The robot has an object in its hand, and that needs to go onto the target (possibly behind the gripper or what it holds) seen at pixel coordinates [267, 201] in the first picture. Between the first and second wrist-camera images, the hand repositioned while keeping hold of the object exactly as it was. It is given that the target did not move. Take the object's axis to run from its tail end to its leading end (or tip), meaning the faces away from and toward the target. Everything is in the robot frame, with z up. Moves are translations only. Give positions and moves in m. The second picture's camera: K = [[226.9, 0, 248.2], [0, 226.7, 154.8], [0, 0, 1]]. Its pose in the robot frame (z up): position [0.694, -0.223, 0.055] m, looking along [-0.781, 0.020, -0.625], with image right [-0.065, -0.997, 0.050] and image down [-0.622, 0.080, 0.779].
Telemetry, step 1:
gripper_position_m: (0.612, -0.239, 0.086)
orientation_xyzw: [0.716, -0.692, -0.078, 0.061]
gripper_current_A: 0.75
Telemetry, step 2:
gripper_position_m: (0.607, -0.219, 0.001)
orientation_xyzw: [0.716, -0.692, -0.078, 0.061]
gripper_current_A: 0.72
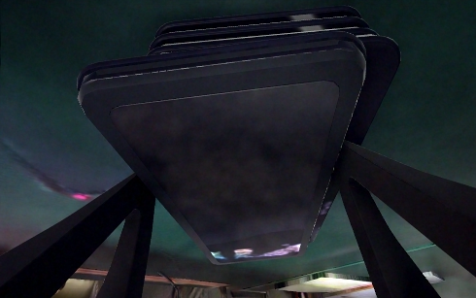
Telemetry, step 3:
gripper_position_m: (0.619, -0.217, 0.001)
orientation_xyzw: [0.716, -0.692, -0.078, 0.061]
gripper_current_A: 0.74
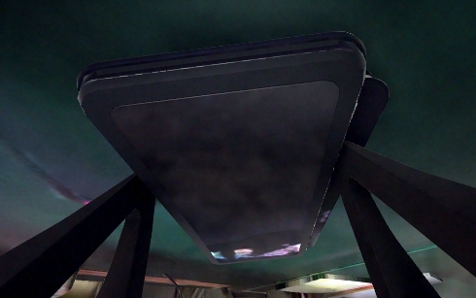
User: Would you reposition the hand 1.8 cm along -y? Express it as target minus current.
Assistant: (0.000, -0.018, 0.000)
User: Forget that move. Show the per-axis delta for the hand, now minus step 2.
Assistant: (0.012, 0.002, 0.000)
